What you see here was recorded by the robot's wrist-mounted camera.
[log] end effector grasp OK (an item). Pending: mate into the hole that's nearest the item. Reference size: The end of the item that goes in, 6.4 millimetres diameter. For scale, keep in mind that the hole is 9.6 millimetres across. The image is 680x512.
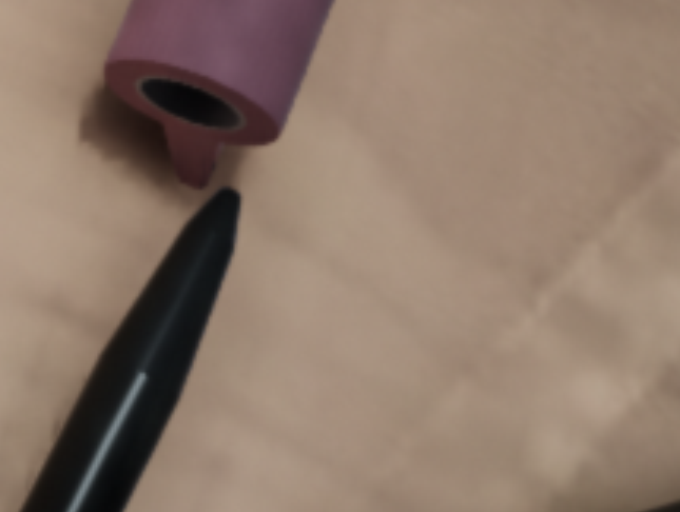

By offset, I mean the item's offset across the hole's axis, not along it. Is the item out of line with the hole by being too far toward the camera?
No
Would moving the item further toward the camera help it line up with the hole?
Yes
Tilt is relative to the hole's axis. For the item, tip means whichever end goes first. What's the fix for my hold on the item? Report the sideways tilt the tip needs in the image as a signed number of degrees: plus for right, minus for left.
-4°
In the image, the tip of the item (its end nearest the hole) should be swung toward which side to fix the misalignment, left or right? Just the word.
left
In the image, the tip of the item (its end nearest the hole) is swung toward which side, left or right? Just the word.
right
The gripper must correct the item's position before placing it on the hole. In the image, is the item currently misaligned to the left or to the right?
To the right
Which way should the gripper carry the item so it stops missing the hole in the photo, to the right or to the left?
It should carry it to the left.
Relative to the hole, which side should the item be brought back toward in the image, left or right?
Left
